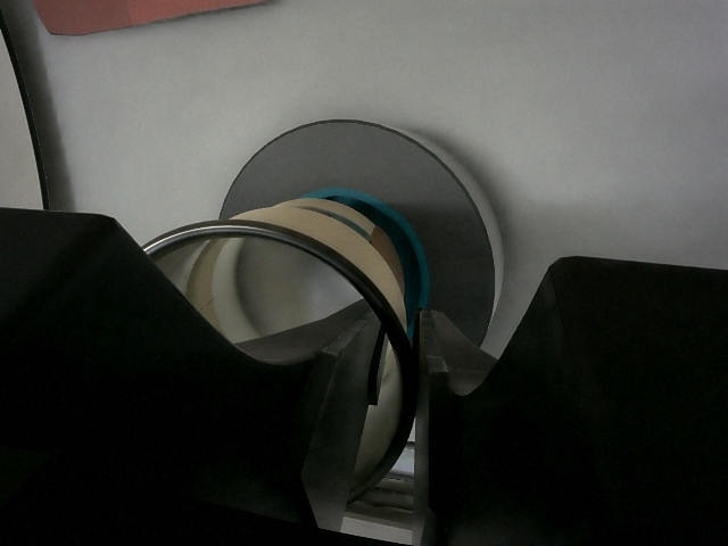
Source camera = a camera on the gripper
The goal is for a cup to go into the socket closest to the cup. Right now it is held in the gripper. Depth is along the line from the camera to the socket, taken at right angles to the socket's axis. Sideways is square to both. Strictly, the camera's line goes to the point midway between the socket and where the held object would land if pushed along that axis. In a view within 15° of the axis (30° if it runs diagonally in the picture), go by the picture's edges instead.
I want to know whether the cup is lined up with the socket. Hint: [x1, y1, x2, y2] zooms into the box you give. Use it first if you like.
[170, 130, 480, 440]
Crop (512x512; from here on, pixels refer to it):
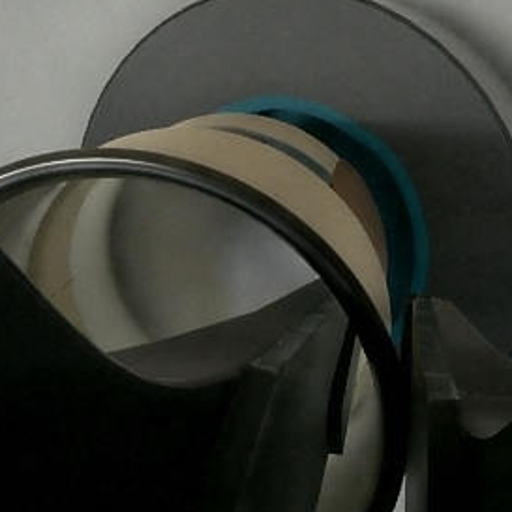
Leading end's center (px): [242, 250]
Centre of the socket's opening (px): [278, 245]
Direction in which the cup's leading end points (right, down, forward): [0.11, -0.29, 0.95]
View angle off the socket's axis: 28 degrees
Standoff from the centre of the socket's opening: 13.0 mm
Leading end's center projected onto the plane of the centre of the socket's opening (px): [265, 239]

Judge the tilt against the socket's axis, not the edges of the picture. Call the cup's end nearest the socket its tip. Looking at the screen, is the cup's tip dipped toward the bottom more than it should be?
No

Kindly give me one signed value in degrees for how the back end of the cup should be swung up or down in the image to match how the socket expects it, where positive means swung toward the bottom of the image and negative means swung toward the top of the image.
-11°

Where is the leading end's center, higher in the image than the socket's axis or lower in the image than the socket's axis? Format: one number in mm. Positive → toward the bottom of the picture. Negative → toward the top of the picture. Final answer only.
-2.9

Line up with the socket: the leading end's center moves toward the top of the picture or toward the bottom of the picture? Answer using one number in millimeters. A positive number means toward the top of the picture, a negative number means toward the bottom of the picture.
-2.9

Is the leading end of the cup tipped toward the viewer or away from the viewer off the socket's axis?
Away

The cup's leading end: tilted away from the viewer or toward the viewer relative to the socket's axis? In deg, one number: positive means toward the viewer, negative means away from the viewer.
-11

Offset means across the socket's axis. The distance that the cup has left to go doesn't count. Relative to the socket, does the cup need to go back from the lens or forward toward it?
Forward toward the lens, 2.5 mm.

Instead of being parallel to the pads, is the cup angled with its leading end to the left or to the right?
Left
